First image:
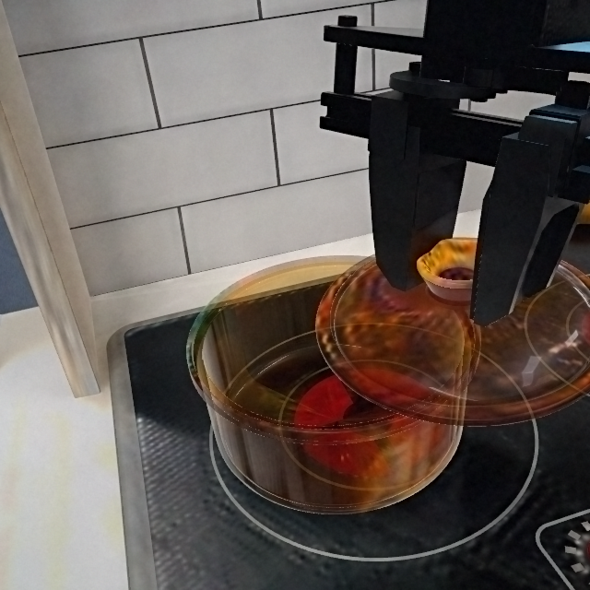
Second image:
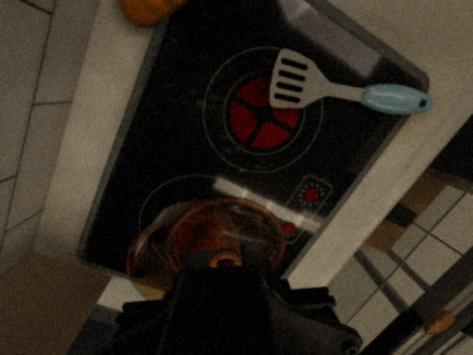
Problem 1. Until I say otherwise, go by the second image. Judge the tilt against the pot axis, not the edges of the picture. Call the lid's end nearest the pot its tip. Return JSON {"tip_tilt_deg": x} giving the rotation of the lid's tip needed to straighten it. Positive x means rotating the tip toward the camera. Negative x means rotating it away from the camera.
{"tip_tilt_deg": -3}
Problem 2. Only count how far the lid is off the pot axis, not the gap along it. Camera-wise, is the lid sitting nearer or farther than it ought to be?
nearer
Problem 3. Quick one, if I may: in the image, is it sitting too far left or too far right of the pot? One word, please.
right
